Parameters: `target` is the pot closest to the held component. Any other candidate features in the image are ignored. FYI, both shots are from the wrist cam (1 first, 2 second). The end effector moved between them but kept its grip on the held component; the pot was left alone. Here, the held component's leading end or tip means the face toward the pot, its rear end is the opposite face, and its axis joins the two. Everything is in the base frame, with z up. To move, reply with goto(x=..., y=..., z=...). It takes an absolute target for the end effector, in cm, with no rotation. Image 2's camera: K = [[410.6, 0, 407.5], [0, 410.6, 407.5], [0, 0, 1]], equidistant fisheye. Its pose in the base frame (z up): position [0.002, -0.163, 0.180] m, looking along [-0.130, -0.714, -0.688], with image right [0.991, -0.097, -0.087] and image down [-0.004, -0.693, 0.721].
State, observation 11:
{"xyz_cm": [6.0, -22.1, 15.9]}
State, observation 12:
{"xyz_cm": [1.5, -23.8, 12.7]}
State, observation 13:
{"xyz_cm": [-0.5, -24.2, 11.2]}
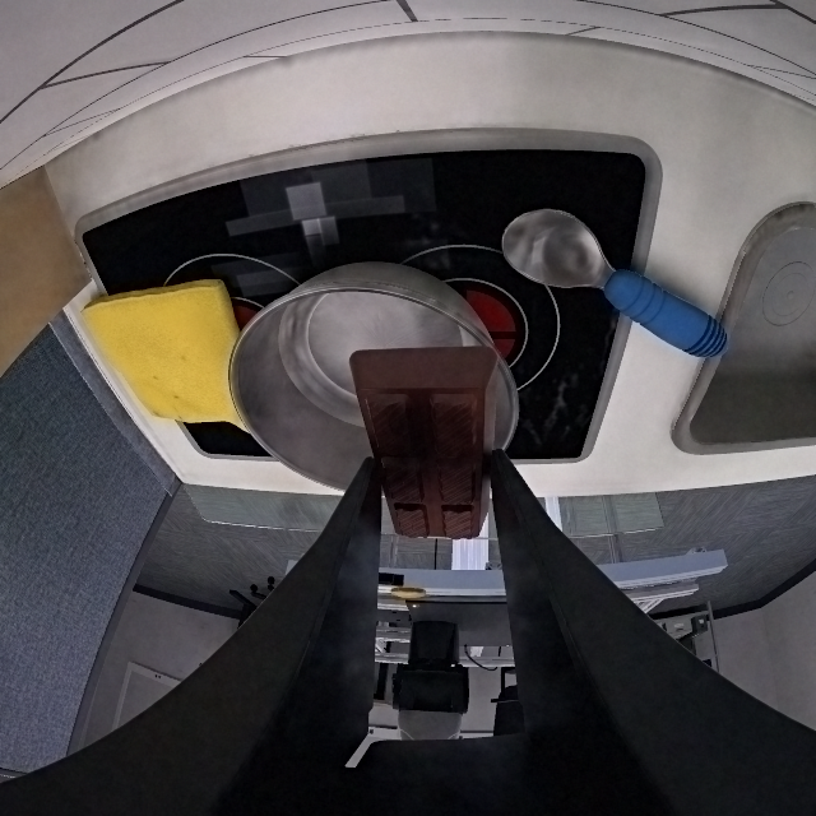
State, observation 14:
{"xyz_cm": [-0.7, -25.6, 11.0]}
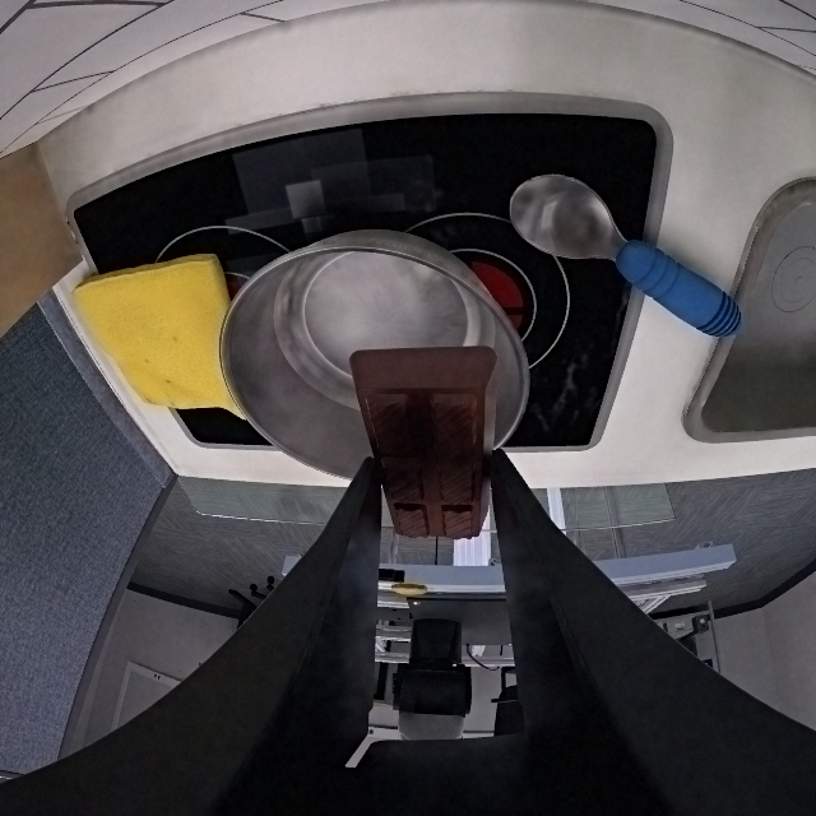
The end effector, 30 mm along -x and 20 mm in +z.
goto(x=-3.7, y=-25.6, z=13.0)
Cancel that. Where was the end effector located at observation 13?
[-0.5, -24.2, 11.2]
